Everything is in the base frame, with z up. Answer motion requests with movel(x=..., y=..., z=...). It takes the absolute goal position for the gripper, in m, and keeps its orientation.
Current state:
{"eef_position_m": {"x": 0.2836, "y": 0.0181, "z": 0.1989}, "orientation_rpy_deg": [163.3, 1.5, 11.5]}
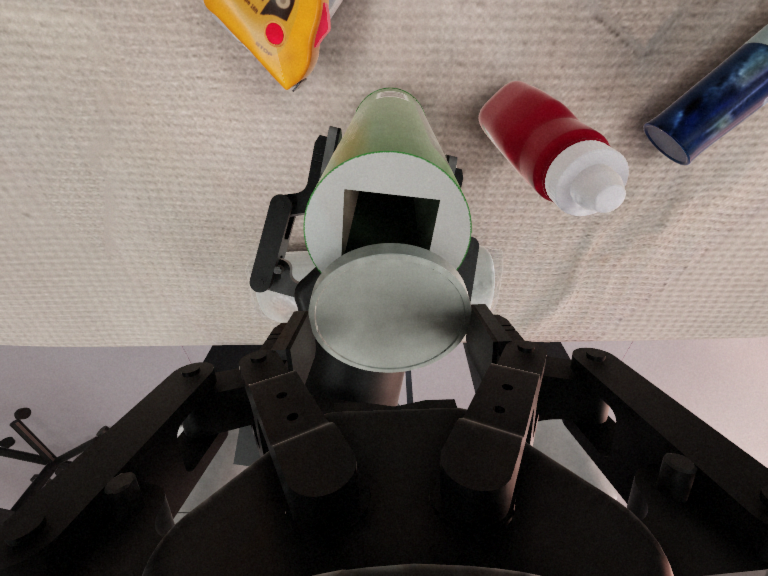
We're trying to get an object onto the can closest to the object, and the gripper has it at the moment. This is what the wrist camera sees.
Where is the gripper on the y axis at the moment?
0.0181 m
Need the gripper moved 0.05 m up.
movel(x=0.2836, y=0.0181, z=0.2489)
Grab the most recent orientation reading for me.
[163.3, 1.5, 11.5]
